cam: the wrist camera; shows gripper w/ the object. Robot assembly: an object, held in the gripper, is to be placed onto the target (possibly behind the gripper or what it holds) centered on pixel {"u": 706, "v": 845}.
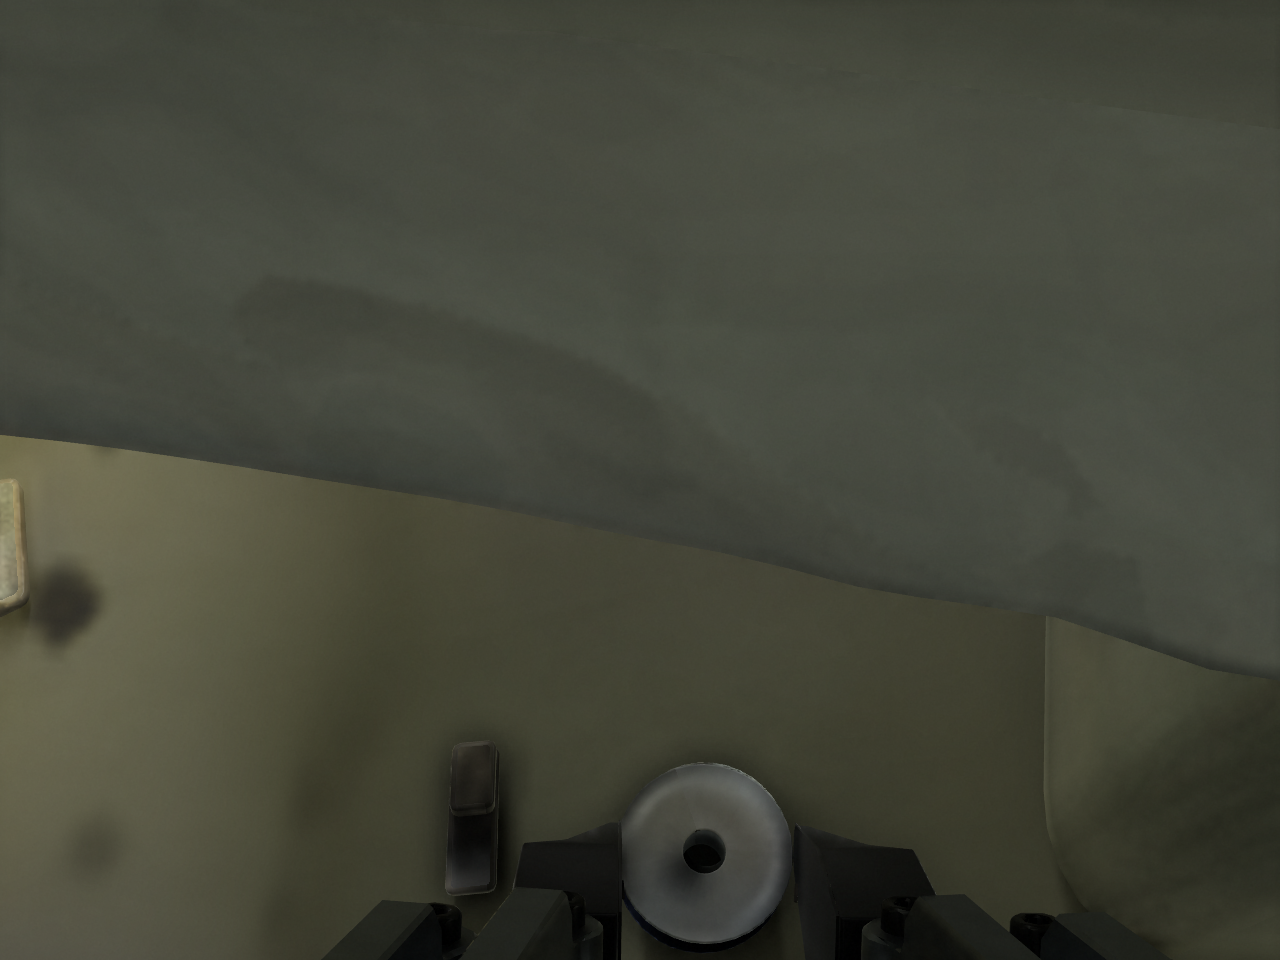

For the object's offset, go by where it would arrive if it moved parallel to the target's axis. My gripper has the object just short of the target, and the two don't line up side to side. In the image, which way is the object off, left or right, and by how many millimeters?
Left, 1 mm

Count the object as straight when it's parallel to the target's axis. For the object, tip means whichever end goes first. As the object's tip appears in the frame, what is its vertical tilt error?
Tip tilted down

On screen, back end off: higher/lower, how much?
Higher, 2°

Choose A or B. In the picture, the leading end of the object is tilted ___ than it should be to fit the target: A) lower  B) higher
A

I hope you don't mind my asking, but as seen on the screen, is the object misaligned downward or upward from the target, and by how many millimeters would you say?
Downward, 3 mm
